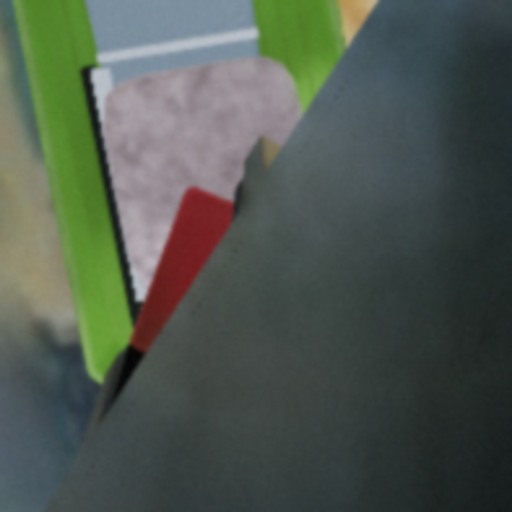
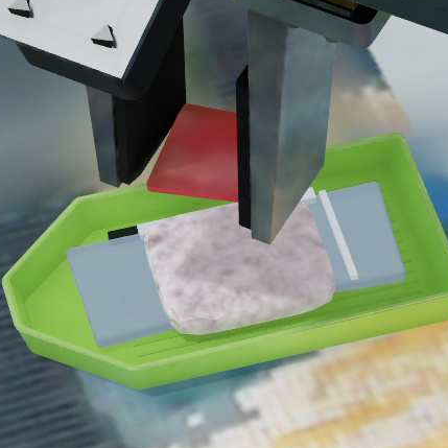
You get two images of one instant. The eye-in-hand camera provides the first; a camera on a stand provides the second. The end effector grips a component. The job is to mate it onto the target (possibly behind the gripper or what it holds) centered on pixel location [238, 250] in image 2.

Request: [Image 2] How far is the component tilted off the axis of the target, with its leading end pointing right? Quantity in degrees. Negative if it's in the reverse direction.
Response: -1

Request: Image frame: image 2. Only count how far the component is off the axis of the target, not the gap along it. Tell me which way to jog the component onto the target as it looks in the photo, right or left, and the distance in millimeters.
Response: Right, 3 millimeters

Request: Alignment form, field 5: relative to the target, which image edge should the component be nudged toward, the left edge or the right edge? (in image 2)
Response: Right edge

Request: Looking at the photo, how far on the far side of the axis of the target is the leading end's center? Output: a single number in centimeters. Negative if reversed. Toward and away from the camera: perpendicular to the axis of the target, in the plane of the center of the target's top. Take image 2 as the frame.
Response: -0.7

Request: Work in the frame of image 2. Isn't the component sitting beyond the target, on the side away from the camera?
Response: No

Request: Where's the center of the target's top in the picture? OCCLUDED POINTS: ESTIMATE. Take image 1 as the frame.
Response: (210, 185)

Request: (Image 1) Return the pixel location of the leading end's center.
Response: (247, 300)

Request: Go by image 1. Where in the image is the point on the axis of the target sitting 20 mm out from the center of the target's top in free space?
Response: (198, 231)

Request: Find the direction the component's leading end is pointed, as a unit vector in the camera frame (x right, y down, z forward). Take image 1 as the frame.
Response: [0.14, -0.15, 0.98]

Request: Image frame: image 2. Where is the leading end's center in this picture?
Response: (218, 160)

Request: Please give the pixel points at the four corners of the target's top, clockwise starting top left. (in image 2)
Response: (146, 219), (297, 187), (333, 283), (178, 316)

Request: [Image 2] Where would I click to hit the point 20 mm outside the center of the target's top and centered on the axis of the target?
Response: (235, 184)

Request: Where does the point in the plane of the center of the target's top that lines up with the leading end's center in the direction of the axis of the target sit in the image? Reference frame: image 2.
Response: (225, 278)

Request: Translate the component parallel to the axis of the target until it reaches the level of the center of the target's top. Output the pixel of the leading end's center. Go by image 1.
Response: (258, 207)
